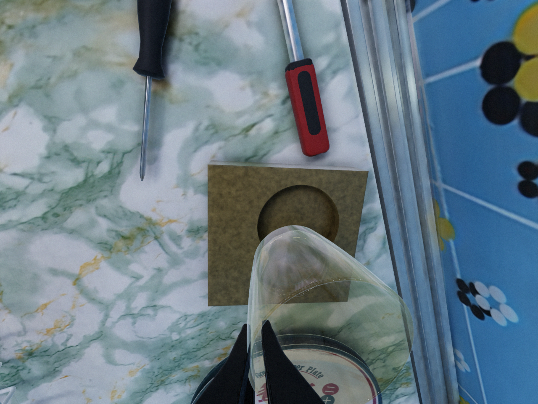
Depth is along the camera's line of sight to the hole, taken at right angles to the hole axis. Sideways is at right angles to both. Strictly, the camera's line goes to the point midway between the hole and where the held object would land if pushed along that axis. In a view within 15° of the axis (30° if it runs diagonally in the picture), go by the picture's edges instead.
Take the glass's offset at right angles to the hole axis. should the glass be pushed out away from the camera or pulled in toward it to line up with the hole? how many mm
pulled in toward the camera, 22.3 mm
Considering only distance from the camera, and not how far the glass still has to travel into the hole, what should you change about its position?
Move it closer to the camera
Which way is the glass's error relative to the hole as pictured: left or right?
Left
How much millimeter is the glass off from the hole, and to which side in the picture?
18.6 mm to the left
